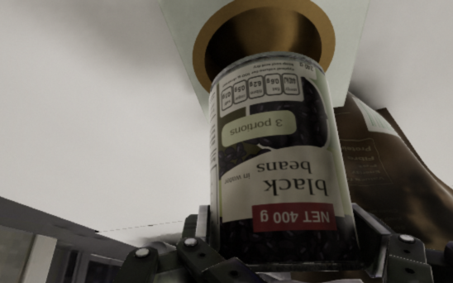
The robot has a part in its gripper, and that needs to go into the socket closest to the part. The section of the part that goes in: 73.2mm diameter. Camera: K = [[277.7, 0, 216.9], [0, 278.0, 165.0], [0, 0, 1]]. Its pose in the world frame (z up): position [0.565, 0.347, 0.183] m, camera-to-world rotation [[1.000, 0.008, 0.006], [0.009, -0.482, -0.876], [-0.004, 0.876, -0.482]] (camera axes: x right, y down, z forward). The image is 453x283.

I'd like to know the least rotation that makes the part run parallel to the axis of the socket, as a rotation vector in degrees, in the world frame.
[-8, -1, 0]
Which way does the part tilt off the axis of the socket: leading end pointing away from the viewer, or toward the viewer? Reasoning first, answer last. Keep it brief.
If it were straight, the part would be seen about 47° from end-on
It's seen about 56° from end-on
Its tail end leans 56 - 47 = 9° away from the viewer, so its leading end points toward the viewer
So: Toward
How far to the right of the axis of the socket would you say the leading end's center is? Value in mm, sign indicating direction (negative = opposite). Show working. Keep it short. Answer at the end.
Leading end at (266, 92), socket at (261, 62)
Gap along the axis ≈ 20.1 mm
Pushed straight in, it lands at (263, 69)
Its miss has a component of 1.3 px to the right
Scale that way ≈ 1.54 px/mm
Offset = 1.3 / 1.54 = 0.8 mm
So: 0.8
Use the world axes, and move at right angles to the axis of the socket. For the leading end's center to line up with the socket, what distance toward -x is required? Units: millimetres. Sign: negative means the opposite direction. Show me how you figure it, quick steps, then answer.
Move to the right ≈ -0.8 mm, along [0.97, 0.23, 0.00]
Move away from the viewer ≈ -6.3 mm, along [0.23, -0.97, 0.00]
x: -0.8 × 0.97 + -6.3 × 0.23 = -2.2 mm
So: 2.2
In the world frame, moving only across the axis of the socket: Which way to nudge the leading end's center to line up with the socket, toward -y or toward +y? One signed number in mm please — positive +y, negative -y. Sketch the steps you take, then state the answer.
Move to the right ≈ -0.8 mm, along [0.97, 0.23, 0.00]
Move away from the viewer ≈ -6.3 mm, along [0.23, -0.97, 0.00]
y: -0.8 × 0.23 + -6.3 × -0.97 = 5.9 mm
So: 5.9
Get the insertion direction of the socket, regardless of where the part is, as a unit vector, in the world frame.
[0.00, 0.00, -1.00]
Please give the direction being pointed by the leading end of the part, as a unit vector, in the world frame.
[-0.03, 0.15, -0.99]
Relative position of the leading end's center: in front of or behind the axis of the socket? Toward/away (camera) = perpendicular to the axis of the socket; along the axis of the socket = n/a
Behind
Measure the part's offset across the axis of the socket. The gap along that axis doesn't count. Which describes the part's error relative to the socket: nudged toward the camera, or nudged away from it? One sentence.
It's nudged away from the camera.
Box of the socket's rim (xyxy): [204, 6, 321, 101]
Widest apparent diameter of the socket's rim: 119 px
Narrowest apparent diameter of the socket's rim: 93 px
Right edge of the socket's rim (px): (321, 52)
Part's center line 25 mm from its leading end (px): (269, 126)
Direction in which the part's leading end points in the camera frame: [-0.02, -0.94, 0.35]
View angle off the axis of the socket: 42°
